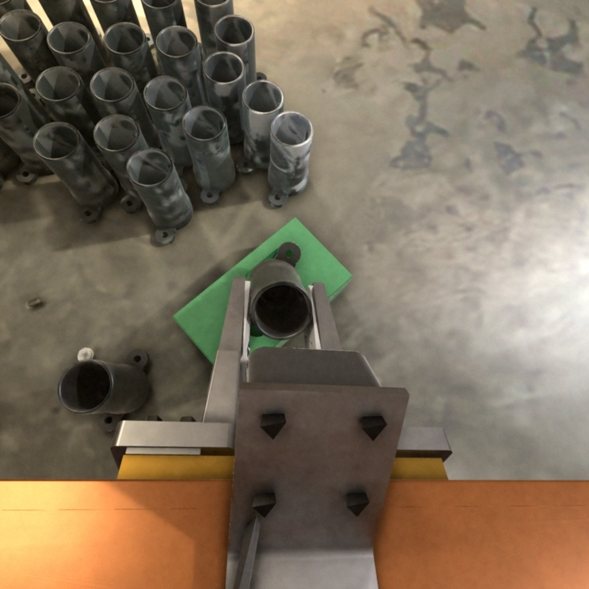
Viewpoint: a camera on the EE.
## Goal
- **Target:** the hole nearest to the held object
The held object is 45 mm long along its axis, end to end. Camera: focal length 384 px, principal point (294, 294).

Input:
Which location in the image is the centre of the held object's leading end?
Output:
(274, 284)
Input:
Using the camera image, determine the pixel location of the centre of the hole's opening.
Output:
(270, 290)
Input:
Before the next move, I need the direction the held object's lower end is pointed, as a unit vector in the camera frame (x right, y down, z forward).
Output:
[-0.11, -0.24, 0.96]
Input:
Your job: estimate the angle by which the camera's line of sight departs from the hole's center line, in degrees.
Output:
15.9
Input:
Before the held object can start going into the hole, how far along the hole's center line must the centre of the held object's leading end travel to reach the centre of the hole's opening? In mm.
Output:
10 mm
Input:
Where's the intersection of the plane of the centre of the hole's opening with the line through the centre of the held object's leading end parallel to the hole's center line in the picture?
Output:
(273, 290)
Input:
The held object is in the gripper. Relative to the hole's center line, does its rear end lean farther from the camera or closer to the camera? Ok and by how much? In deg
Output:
28.8° closer
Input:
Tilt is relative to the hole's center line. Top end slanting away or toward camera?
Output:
toward
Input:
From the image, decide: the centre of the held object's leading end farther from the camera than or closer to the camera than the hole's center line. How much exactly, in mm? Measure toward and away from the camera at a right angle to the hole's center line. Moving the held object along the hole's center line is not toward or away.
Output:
0 mm
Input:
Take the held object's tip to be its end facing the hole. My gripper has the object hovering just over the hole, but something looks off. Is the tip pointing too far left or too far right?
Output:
Too far left.
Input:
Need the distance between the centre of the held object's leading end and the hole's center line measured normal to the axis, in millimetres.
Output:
2
